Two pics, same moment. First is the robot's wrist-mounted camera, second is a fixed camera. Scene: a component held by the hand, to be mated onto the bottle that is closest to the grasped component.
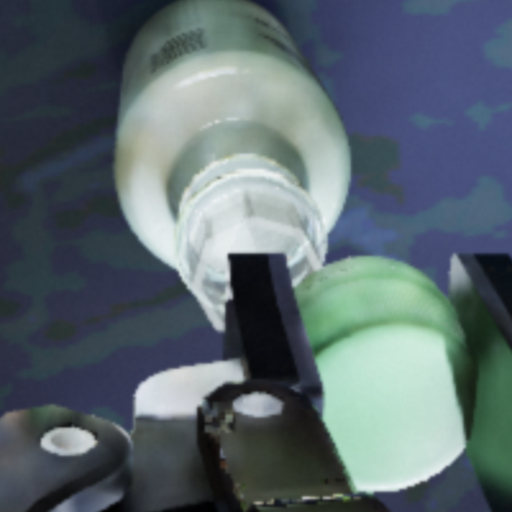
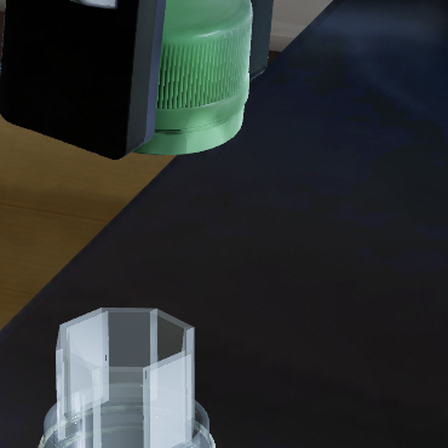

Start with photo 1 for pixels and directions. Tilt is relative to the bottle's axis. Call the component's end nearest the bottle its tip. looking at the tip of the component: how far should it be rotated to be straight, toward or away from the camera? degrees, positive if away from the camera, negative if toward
+5°

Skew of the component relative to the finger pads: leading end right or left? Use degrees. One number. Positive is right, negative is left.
0
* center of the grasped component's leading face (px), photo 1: (361, 341)
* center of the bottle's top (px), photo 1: (258, 280)
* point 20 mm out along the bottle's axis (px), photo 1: (269, 328)
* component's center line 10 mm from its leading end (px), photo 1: (374, 376)
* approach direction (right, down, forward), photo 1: [-0.02, -0.29, 0.96]
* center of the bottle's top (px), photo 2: (125, 339)
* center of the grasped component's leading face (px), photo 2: (154, 115)
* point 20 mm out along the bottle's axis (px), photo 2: (123, 213)
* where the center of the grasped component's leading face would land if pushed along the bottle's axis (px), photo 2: (155, 303)
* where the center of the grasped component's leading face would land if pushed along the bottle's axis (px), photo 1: (332, 267)
